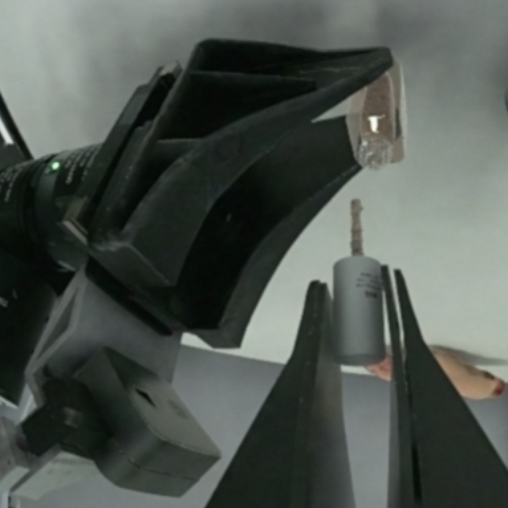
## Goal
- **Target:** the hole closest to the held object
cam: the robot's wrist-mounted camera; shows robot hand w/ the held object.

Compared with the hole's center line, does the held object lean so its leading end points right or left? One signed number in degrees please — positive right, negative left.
-5

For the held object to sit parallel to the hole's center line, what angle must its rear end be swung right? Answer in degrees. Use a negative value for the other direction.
-5

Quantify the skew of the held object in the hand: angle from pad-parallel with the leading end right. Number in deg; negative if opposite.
1
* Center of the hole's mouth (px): (374, 162)
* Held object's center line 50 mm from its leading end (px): (359, 345)
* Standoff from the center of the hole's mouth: 15 mm
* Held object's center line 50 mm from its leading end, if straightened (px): (341, 344)

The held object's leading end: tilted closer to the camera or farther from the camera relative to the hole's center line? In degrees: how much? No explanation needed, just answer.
Closer, 1°

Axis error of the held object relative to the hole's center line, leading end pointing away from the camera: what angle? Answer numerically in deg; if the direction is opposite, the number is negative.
-1
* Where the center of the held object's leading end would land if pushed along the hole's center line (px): (359, 166)
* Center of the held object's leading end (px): (356, 199)

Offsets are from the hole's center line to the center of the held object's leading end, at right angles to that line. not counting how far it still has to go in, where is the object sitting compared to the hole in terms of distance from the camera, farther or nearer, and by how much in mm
farther, 3 mm

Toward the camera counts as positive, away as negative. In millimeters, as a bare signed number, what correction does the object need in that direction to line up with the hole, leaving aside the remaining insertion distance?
3
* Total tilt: 6°
